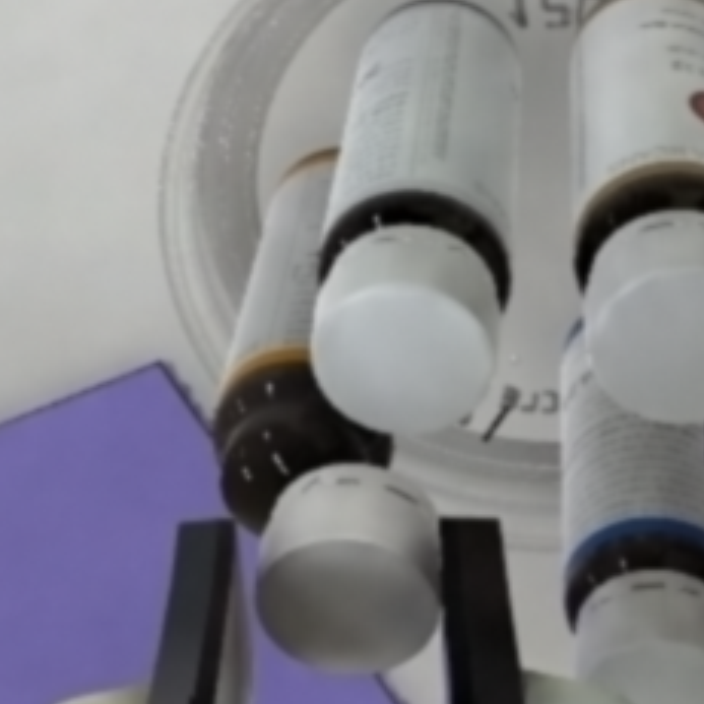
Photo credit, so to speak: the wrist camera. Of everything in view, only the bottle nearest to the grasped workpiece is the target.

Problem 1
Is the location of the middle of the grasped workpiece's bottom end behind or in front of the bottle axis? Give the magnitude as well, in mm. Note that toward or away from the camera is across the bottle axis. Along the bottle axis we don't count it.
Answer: 3.1 mm in front
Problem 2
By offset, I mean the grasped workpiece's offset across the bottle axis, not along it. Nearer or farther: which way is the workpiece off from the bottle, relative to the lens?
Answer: Nearer
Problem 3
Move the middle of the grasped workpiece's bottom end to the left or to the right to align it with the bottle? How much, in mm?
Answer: 8.6 mm left
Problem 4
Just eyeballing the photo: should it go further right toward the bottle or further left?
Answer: It should go further left.
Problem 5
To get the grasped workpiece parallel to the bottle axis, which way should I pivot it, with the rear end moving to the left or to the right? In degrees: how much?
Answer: 1° left
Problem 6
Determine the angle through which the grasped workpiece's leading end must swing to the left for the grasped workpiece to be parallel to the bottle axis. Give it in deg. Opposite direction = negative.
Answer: -1
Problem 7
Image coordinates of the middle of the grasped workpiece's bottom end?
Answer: (356, 529)
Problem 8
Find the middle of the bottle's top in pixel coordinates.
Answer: (292, 490)
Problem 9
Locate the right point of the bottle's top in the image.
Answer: (364, 502)
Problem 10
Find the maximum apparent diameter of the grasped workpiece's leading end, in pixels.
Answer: 172
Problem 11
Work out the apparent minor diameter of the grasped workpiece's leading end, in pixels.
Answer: 129
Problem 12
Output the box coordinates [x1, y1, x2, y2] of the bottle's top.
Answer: [220, 432, 364, 546]
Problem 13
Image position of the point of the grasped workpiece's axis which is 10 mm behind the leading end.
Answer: (349, 588)
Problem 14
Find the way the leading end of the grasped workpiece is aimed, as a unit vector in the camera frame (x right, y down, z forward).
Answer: [0.07, -0.51, 0.86]
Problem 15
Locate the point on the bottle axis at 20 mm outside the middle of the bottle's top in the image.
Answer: (270, 601)
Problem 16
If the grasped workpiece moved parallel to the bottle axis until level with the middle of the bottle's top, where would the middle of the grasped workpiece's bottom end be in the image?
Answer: (363, 483)
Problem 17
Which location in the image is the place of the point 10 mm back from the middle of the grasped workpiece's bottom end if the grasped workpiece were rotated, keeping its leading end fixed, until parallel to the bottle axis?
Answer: (348, 587)
